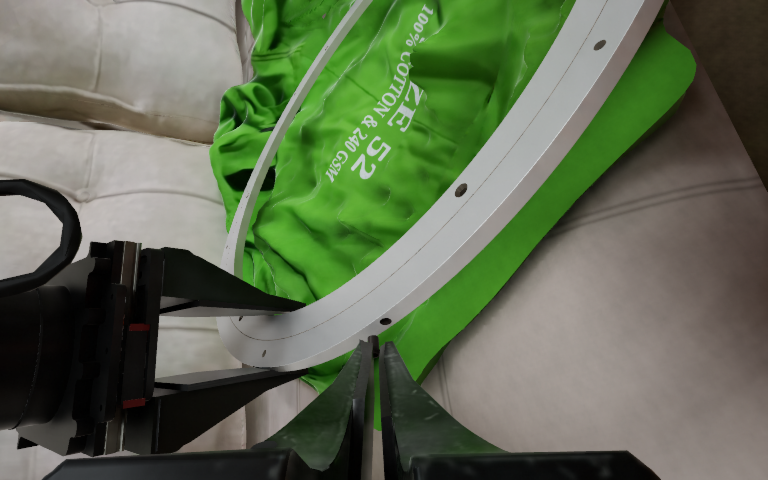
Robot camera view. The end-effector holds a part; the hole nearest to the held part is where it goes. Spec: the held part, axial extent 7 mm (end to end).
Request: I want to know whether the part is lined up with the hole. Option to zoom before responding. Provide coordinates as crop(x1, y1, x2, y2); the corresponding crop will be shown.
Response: crop(330, 290, 430, 390)
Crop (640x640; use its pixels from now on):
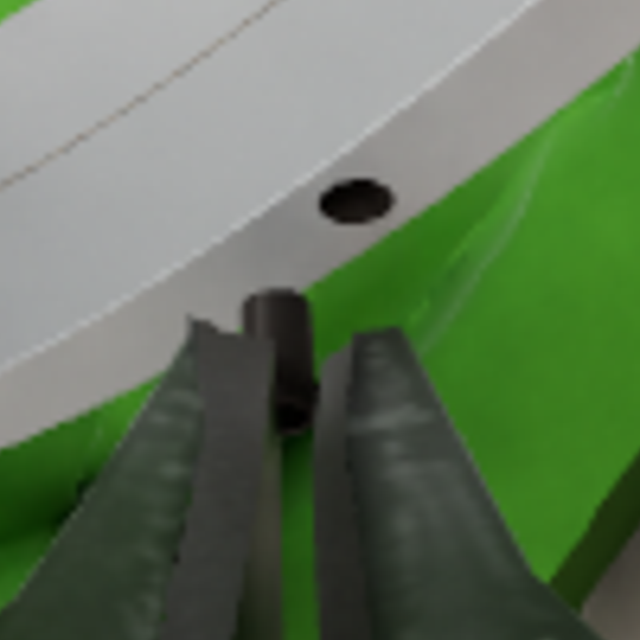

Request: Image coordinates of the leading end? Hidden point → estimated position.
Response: (275, 309)

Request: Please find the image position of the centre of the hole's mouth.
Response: (356, 201)

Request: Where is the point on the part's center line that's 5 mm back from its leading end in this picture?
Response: (280, 385)

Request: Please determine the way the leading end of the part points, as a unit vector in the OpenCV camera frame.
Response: [-0.07, -0.70, 0.71]

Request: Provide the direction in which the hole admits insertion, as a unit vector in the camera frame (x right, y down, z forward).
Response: [-0.07, -0.70, 0.71]

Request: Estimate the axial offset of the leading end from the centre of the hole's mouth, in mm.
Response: 2.9 mm

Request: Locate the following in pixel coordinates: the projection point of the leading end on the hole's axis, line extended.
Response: (360, 244)

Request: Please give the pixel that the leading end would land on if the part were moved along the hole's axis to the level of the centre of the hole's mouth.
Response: (272, 266)

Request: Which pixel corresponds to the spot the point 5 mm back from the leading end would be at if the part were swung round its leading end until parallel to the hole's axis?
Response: (280, 385)

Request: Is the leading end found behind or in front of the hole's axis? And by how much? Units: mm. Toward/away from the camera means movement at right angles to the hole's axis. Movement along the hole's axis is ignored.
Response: behind, 5.9 mm

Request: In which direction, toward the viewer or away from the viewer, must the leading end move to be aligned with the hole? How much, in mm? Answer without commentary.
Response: toward, 5.9 mm

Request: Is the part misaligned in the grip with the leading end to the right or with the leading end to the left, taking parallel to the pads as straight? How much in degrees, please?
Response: left, 3°

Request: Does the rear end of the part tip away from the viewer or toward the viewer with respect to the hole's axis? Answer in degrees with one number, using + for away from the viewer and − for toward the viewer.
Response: 0
